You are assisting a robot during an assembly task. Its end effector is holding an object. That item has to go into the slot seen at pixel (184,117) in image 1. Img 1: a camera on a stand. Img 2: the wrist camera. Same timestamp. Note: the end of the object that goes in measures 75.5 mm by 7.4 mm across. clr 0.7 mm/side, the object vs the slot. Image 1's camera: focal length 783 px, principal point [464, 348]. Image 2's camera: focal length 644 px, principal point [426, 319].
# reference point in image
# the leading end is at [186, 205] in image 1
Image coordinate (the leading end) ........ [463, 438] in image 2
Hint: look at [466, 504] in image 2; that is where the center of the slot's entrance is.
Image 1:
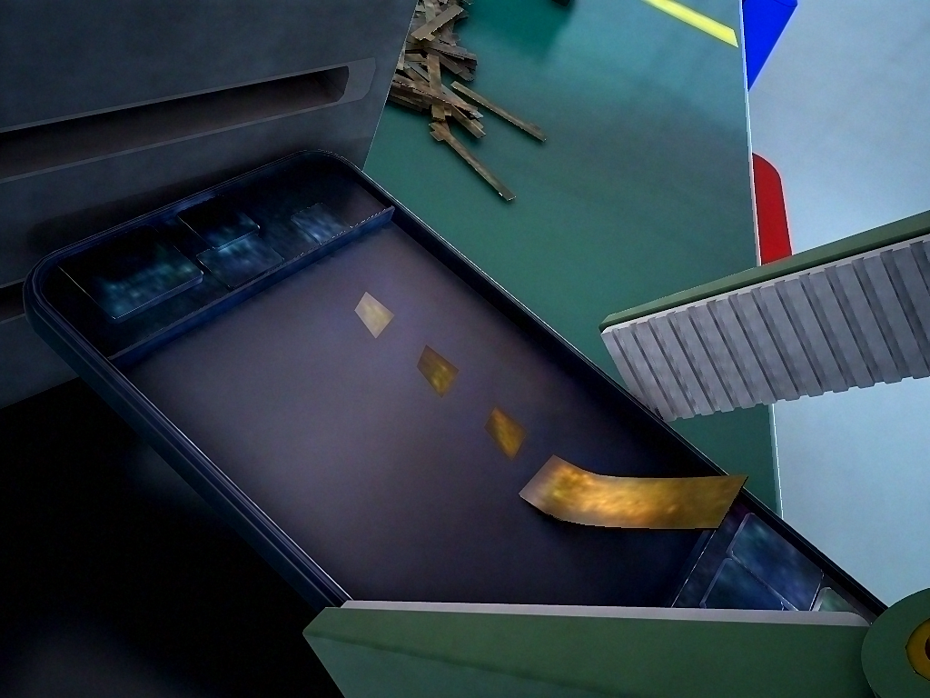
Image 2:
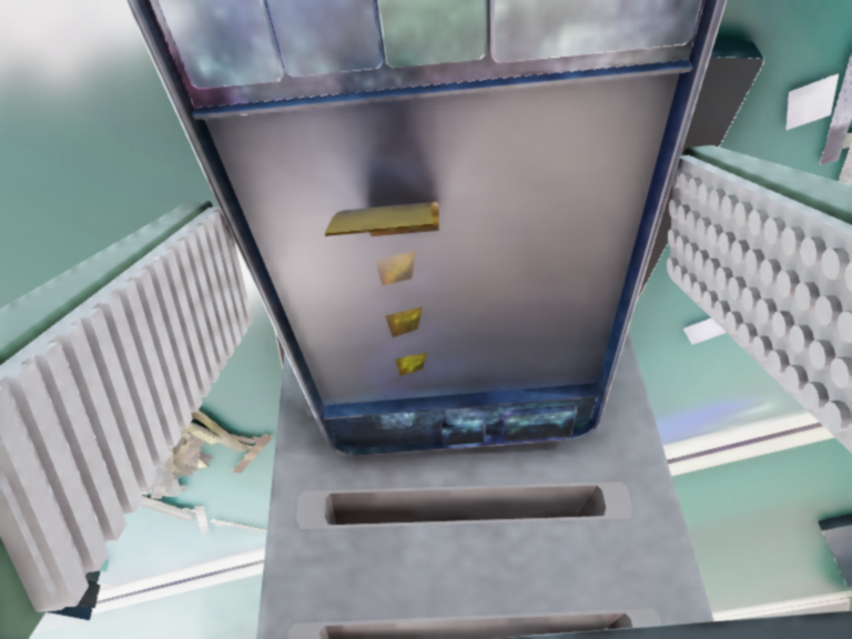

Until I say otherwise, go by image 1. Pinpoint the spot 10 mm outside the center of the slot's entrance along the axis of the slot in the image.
[217, 152]

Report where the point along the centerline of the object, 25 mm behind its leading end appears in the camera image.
[276, 285]

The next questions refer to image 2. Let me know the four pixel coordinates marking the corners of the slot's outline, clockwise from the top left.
[325, 493], [601, 485], [607, 515], [324, 525]

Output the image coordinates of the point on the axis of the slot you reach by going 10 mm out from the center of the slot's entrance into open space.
[470, 490]

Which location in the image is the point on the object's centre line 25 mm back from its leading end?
[460, 394]

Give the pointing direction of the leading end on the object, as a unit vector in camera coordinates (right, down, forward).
[0.08, 0.59, 0.80]

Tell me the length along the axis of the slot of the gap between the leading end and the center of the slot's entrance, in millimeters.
3.7

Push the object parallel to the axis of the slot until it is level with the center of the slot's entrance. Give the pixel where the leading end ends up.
[461, 444]

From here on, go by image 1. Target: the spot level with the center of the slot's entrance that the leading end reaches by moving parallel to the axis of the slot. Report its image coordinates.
[175, 193]

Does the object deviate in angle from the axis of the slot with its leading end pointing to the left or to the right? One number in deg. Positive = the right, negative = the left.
-6

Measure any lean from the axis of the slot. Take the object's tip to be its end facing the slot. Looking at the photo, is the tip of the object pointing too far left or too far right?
It's pointing too far left.

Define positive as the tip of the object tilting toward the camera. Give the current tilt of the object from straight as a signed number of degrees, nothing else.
4

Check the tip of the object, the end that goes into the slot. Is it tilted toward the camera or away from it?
Toward the camera

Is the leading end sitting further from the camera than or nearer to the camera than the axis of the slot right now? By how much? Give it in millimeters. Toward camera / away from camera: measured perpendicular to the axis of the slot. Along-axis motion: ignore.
14.4 mm further

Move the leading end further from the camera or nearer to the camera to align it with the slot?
nearer

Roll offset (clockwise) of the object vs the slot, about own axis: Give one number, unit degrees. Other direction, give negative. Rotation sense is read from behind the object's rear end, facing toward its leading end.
0

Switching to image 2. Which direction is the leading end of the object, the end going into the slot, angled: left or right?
right

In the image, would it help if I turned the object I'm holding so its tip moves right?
No
